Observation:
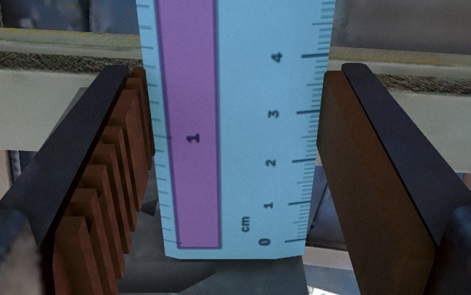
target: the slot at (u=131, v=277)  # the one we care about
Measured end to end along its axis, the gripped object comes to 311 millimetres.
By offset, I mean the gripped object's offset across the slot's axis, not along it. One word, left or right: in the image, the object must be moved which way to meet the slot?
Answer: left

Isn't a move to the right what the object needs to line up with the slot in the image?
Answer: No

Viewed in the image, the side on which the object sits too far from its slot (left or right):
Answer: Right
